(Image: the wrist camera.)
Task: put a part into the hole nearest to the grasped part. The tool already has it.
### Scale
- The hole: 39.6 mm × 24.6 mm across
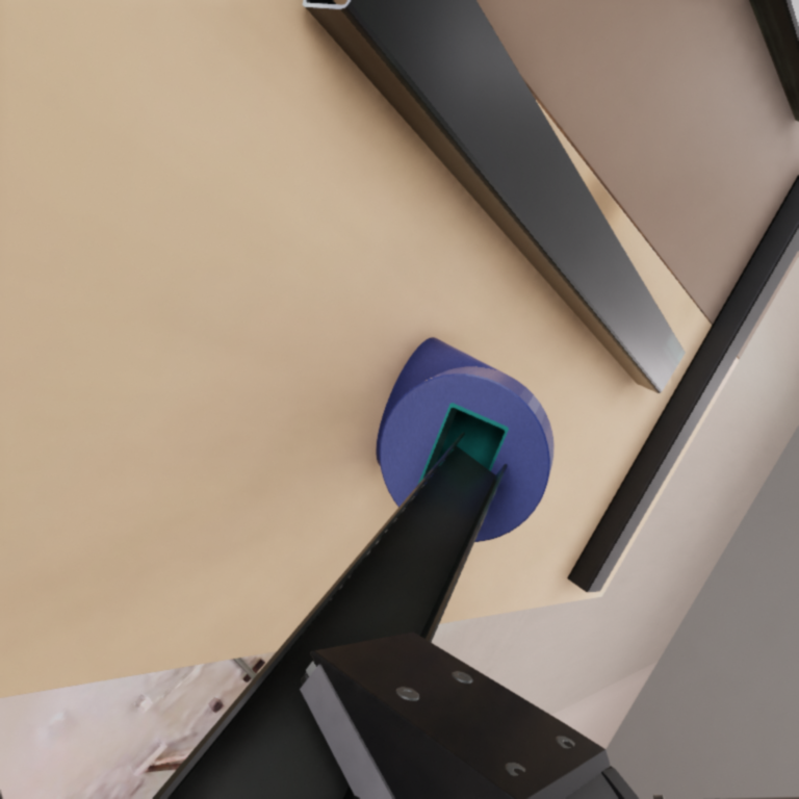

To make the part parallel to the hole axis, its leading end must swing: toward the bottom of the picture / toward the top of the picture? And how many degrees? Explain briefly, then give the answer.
Leading end at [459, 481]
50 mm back along its center line: [433, 522]
If it were straight, that would be at [431, 521]
The difference has a component of 1.2 px toward the bottom of the picture
At about 2.69 px/mm, that's 1.2 / 2.69 = 0.4 mm
Its back end leans asin(0.4 / 50) = 0° that way
Final answer: 0 deg
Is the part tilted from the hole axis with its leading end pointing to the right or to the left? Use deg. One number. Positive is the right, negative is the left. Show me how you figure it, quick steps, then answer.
Leading end at [459, 481]
50 mm back along its center line: [433, 522]
If it were straight, that would be at [431, 521]
The difference has a component of 2.2 px to the right
At about 2.75 px/mm, that's 2.2 / 2.75 = 0.8 mm
Its back end leans asin(0.8 / 50) = 1° that way, so its leading end points to the left
Final answer: -1
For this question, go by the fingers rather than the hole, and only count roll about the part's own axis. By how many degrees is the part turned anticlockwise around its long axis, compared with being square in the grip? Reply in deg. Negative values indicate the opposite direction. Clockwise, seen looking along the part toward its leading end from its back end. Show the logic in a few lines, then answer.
Across its leading end, its midline runs from [437, 465] to [481, 498]
Square in the fingers, that would run from [437, 465] to [481, 498]
So it's rolled about 0°
Final answer: 0
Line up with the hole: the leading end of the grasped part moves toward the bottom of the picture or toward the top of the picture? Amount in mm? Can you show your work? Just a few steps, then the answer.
Leading end at [459, 481], hole at [461, 459]
Gap along the axis ≈ 0.4 mm
Pushed straight in, it lands at [459, 481]
Its miss has a component of 21.9 px toward the bottom of the picture
Scale that way ≈ 2.26 px/mm
Offset = 21.9 / 2.26 = 9.7 mm
Final answer: up, 9.7 mm
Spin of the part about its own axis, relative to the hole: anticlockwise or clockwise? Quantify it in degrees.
clockwise, 14 deg
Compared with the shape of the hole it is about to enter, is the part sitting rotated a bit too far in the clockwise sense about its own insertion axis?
Yes
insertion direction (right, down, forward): [0.29, -0.16, 0.94]
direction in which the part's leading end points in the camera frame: [0.28, -0.17, 0.95]
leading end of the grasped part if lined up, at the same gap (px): [460, 460]
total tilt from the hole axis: 1 deg
